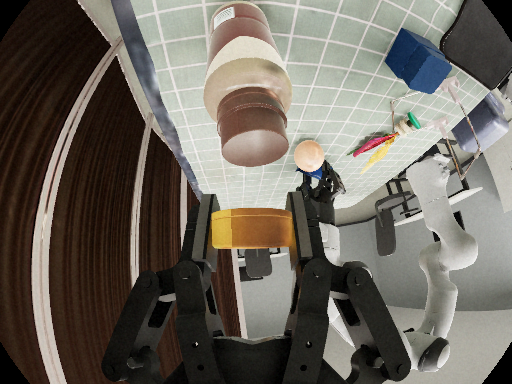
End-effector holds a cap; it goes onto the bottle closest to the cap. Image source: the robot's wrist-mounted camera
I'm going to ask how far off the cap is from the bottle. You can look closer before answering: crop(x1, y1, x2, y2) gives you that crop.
crop(170, 130, 350, 310)
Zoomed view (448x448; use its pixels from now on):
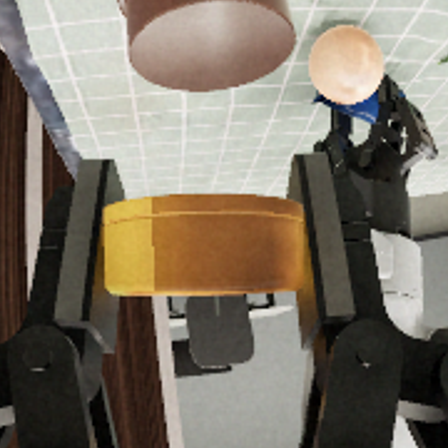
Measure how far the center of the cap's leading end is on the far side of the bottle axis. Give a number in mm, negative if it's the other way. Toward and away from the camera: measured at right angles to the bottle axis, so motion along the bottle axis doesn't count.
11.2
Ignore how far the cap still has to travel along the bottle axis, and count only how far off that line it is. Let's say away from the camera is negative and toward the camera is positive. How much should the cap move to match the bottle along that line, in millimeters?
+11.2 mm
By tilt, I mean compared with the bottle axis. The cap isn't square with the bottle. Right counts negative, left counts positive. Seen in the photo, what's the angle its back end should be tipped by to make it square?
-6°
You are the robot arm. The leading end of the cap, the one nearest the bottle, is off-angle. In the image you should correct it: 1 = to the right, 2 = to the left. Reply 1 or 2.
2
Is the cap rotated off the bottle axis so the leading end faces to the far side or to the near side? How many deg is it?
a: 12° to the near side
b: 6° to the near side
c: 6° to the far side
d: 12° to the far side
b
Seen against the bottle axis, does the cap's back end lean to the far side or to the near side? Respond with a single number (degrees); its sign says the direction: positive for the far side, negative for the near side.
6
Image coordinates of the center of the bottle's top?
(213, 52)
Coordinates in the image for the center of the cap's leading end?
(203, 211)
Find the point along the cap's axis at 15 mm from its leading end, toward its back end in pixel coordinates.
(205, 286)
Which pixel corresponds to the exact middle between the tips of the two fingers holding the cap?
(204, 199)
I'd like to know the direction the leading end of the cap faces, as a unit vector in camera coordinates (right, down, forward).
[-0.02, -0.96, 0.26]
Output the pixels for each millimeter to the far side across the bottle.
2.6
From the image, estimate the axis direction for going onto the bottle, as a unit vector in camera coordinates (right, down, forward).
[-0.12, -0.92, 0.36]
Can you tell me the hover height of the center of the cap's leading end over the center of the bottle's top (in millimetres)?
29.5 mm
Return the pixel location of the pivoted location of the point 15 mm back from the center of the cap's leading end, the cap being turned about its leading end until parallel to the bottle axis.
(212, 285)
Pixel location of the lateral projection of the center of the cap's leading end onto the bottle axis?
(232, 191)
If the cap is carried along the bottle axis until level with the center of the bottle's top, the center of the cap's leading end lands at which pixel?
(188, 83)
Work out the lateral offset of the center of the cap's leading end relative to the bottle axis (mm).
12.7 mm
